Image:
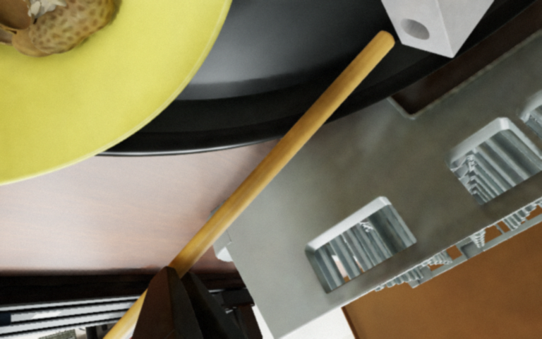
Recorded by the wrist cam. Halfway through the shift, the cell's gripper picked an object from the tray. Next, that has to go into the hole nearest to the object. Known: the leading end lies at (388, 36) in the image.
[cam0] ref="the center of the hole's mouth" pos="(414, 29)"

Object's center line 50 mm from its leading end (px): (294, 140)
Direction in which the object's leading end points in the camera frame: [0.67, -0.73, -0.12]
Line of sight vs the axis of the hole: 66°
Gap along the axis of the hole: 3 mm
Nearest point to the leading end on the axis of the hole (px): (408, 38)
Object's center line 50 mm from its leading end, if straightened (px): (310, 152)
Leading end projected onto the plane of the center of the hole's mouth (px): (394, 27)
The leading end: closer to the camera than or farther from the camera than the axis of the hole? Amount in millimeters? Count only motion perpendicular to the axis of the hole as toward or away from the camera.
Farther, 7 mm
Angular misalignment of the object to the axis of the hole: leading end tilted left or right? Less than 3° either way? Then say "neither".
Right
